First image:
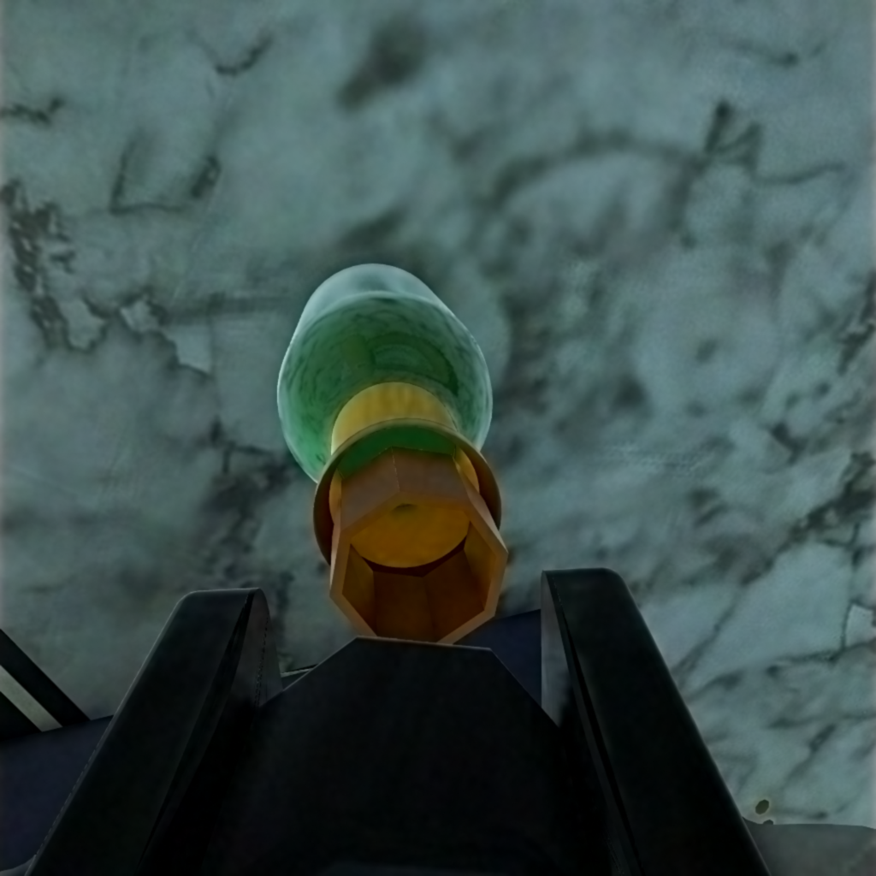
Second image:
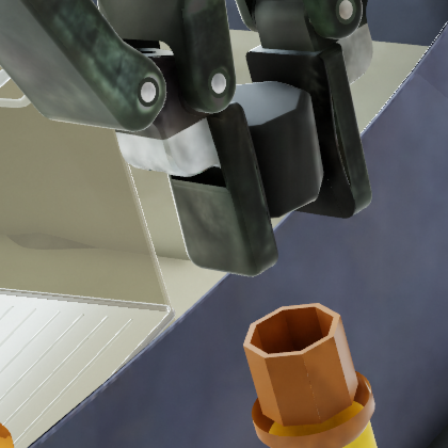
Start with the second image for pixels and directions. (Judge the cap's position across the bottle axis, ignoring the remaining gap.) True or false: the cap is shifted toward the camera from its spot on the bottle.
False
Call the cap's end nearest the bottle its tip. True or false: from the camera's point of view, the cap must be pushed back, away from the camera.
False
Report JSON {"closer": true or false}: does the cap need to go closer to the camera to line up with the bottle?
{"closer": true}
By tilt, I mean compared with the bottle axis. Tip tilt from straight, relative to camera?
3° toward the camera.
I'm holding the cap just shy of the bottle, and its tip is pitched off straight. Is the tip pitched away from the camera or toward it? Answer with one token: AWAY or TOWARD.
TOWARD
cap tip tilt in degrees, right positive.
-4
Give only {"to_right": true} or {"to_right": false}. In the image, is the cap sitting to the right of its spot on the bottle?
{"to_right": true}
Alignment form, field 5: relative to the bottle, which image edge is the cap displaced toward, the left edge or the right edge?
Right edge
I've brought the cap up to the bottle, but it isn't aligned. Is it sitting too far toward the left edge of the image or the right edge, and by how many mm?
The right edge, 2.0 mm
